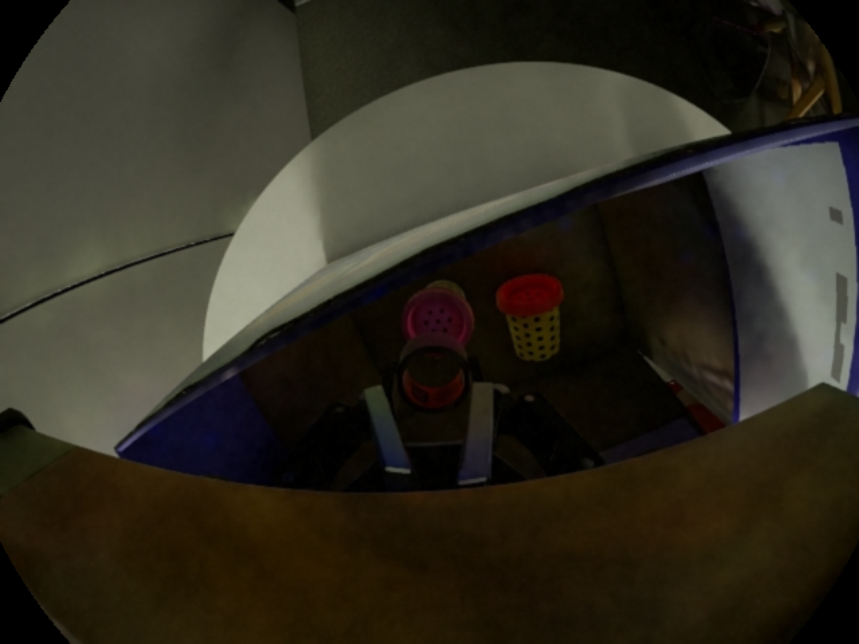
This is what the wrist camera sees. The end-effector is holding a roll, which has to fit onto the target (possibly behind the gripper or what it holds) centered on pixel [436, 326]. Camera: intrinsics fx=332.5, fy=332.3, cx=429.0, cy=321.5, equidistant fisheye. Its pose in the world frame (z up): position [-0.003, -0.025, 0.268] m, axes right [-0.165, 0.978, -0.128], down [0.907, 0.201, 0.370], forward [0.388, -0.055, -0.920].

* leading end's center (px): (433, 363)
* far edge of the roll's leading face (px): (426, 392)
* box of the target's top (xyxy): [401, 291, 472, 358]
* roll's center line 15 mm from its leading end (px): (433, 373)
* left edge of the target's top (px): (401, 317)
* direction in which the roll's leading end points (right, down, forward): [0.01, -0.29, 0.96]
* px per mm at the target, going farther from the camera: 1.3
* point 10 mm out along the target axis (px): (434, 332)
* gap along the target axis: 0.0161 m
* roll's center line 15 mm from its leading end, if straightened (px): (430, 375)
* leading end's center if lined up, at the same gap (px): (433, 335)
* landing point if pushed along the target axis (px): (436, 352)
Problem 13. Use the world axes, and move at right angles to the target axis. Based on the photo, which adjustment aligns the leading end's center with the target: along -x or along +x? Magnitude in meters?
0.0202 m -x
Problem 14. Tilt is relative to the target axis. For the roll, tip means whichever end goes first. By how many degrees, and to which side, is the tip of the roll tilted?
5° to the left
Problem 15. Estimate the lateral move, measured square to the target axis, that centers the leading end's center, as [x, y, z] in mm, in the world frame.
[-20.2, -3.5, 0.0]
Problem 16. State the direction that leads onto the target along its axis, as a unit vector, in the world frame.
[0.00, 0.00, -1.00]
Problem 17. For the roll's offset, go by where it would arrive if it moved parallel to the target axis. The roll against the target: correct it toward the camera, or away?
toward the camera
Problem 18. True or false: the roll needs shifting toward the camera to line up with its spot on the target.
True
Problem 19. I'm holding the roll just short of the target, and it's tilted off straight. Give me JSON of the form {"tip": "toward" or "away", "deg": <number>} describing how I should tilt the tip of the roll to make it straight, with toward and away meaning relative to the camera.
{"tip": "toward", "deg": 6}
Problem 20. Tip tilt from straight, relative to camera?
6° away from the camera.
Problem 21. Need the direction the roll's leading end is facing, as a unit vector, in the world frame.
[0.10, -0.10, -0.99]
